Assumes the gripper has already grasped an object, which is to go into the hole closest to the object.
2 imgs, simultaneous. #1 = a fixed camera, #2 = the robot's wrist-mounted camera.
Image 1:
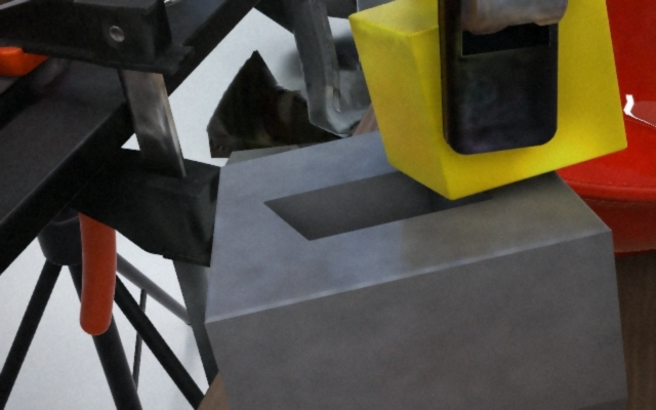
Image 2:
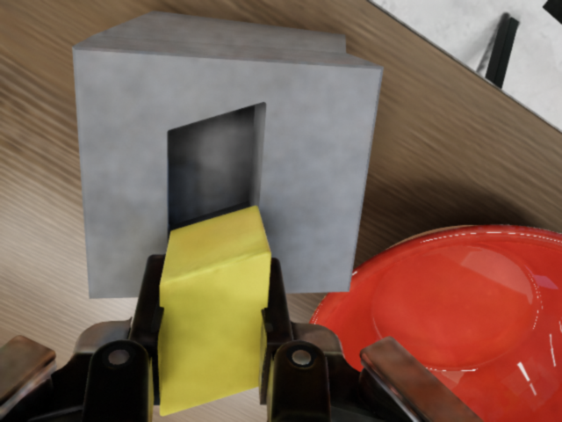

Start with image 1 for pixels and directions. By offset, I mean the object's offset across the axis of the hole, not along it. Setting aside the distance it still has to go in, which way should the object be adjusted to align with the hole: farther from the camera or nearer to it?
Nearer
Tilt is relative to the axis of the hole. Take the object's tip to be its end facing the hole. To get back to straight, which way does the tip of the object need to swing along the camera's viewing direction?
Toward the camera
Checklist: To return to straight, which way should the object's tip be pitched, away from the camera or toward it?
The tip should be pitched 4.9° toward the camera.
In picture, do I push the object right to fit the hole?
No
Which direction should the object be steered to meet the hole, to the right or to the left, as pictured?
It should be steered to the left.
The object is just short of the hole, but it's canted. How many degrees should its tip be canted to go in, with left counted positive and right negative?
+3.5°
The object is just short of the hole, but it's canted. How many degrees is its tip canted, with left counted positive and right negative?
-3.5°
